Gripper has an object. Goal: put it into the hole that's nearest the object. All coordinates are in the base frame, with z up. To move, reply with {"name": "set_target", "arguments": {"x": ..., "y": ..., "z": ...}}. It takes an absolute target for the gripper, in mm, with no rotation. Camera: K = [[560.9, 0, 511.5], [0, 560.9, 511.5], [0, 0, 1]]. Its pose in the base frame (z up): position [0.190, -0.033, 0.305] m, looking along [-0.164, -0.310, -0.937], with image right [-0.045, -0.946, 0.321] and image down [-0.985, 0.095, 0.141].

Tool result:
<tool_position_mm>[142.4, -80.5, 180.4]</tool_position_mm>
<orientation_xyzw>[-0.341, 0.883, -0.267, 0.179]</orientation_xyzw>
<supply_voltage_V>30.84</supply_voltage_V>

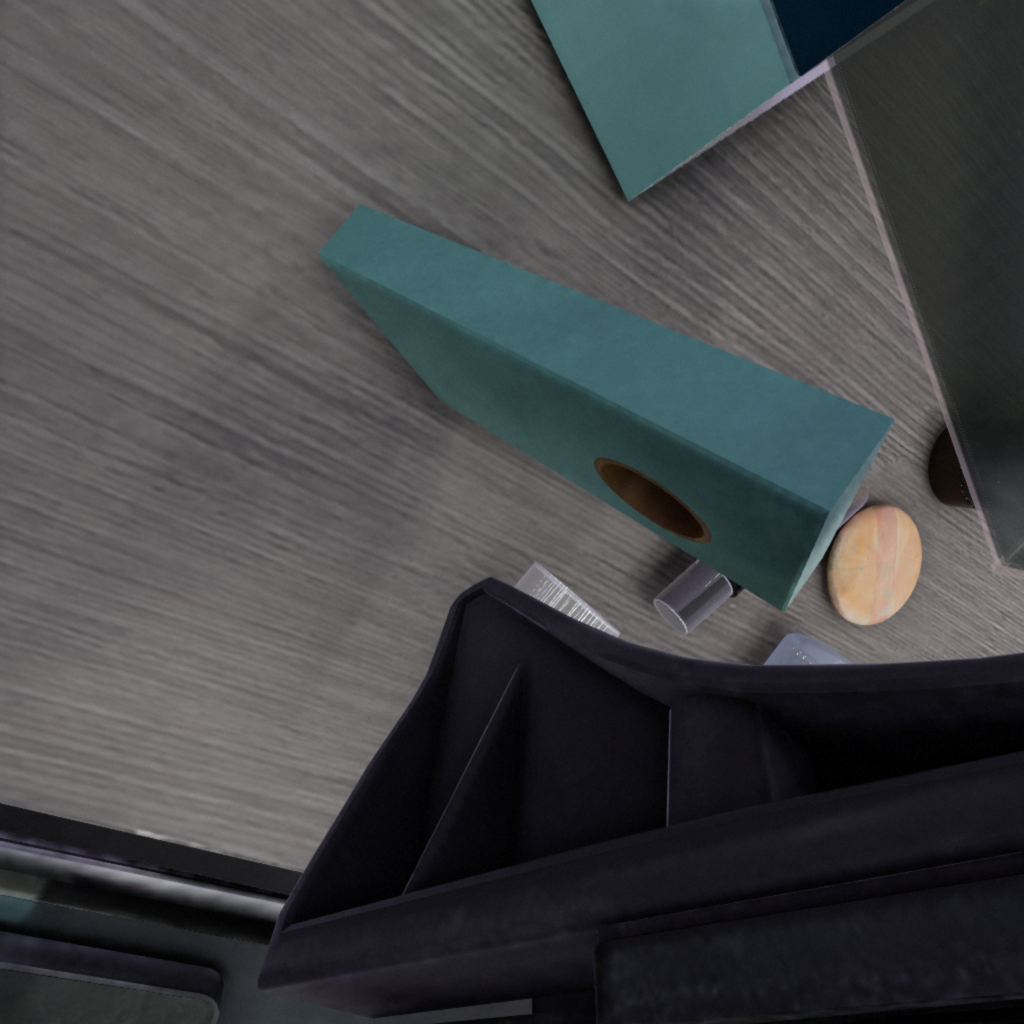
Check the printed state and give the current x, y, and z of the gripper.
[142.4, -80.5, 180.4]

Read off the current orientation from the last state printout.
[-0.341, 0.883, -0.267, 0.179]

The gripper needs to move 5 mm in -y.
{"name": "set_target", "arguments": {"x": 142.4, "y": -85.5, "z": 180.4}}

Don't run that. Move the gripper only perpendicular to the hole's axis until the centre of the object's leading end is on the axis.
{"name": "set_target", "arguments": {"x": 142.8, "y": -80.1, "z": 182.0}}
